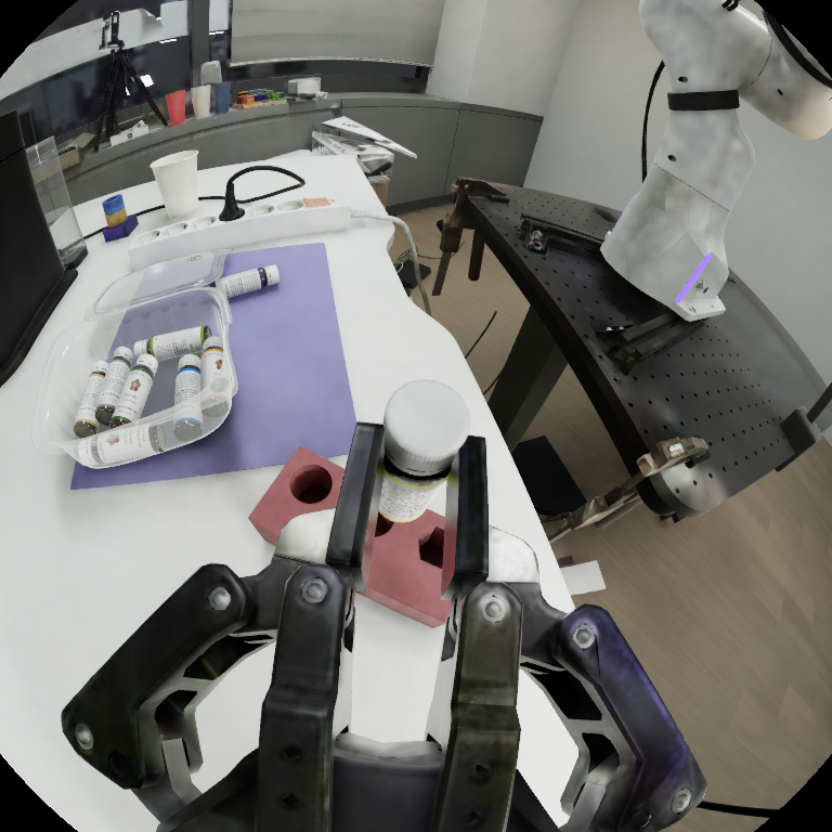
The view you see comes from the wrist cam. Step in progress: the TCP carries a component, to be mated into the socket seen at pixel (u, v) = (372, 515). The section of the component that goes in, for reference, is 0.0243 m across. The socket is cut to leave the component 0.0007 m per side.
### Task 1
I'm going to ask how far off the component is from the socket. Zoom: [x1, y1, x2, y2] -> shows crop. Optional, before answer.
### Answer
[240, 280, 570, 610]
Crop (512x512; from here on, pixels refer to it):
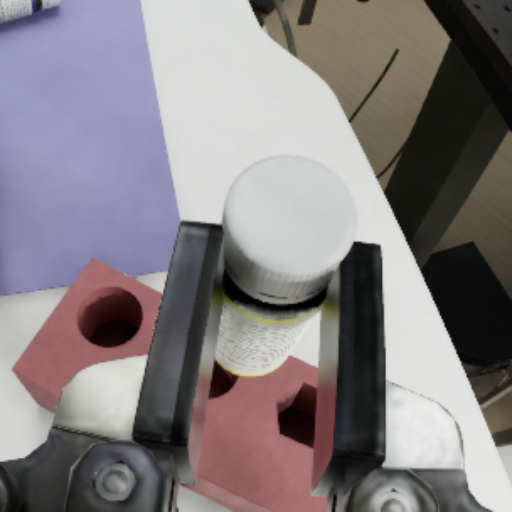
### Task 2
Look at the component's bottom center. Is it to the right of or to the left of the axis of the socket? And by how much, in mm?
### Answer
Right, 12.1 mm
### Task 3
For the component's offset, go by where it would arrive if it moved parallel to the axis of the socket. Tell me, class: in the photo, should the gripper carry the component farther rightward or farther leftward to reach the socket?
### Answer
It should carry it farther leftward.
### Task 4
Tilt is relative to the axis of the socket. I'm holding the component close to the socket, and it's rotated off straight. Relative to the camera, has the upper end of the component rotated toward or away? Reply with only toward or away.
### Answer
toward
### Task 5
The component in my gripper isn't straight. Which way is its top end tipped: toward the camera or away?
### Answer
Toward the camera.
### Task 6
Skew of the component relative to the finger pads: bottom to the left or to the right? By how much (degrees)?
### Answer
Left, 4°
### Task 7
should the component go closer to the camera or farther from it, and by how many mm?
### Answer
farther from the camera, 8.8 mm
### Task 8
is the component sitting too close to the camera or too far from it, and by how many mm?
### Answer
too close to the camera, 8.8 mm
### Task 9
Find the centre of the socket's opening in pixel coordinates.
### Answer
[205, 366]
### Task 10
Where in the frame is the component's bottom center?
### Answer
[249, 336]
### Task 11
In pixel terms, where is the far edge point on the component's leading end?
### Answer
[255, 297]
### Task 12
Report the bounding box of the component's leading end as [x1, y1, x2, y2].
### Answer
[206, 296, 290, 378]
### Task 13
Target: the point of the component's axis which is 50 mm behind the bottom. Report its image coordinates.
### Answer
[269, 276]
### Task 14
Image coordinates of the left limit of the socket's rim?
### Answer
[170, 359]
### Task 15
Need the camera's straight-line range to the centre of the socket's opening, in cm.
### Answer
21.2 cm
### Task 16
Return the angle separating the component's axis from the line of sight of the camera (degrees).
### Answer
15°
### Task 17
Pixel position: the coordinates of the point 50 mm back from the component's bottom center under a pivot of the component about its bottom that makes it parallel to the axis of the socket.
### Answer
[273, 238]
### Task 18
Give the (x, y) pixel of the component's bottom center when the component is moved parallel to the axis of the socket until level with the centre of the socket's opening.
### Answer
[234, 393]
